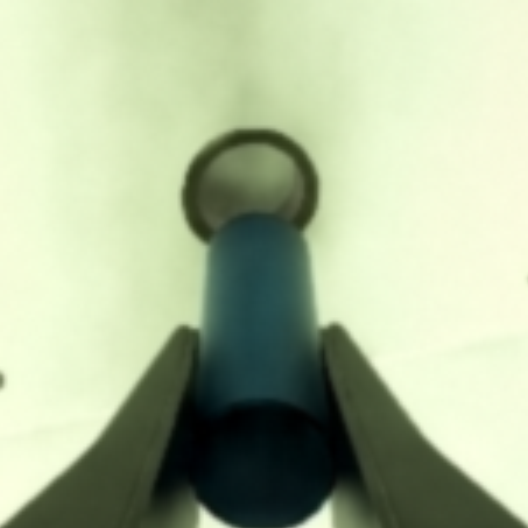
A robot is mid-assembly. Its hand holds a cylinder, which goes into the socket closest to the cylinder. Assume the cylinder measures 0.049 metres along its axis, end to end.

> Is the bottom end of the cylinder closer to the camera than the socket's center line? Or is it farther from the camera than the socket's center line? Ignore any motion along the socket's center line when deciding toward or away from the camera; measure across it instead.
farther
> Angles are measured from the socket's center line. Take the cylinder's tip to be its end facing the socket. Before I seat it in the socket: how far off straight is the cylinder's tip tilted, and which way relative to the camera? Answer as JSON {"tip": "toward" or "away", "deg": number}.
{"tip": "away", "deg": 4}
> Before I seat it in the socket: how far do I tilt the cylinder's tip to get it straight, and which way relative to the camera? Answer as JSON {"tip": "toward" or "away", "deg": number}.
{"tip": "toward", "deg": 4}
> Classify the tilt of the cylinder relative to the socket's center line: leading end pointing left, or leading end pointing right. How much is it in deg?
right, 8 degrees
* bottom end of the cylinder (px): (258, 259)
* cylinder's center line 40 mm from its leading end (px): (260, 418)
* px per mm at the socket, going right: 6.3
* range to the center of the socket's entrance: 16.5 cm
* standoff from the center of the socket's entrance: 6.4 mm
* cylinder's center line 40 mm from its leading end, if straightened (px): (314, 425)
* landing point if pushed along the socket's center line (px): (251, 240)
